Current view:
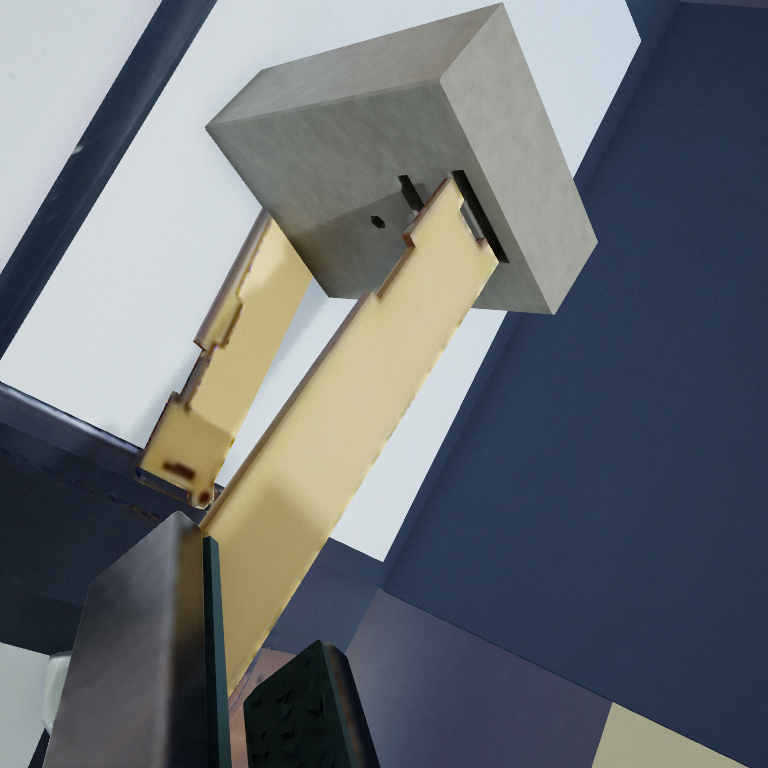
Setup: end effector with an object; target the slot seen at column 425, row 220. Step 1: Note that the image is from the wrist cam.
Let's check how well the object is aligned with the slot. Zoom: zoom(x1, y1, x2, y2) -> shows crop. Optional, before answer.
zoom(180, 20, 650, 490)
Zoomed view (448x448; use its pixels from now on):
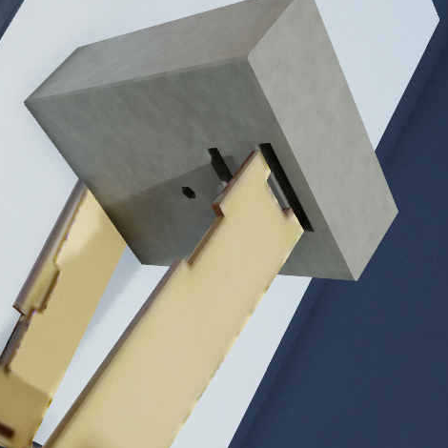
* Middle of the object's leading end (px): [279, 192]
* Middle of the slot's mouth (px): [234, 191]
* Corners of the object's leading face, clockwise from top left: [251, 151], [259, 150], [304, 230], [296, 230]
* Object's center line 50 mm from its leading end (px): [171, 352]
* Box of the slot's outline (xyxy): [202, 147, 263, 230]
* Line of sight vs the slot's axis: 55 degrees
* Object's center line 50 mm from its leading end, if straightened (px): [167, 350]
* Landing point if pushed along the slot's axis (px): [286, 181]

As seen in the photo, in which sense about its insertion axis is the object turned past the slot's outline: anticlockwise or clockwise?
anticlockwise

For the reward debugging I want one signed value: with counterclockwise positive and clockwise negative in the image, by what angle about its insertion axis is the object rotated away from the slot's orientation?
2°

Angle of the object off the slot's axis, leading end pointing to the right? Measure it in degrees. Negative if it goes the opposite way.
-1

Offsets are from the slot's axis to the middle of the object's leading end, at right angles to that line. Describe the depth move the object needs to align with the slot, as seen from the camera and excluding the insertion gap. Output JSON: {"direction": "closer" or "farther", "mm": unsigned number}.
{"direction": "farther", "mm": 16.1}

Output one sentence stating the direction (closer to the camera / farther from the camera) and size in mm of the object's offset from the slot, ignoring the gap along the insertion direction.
The object is 16.1 mm closer to the camera.
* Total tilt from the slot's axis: 1 degree
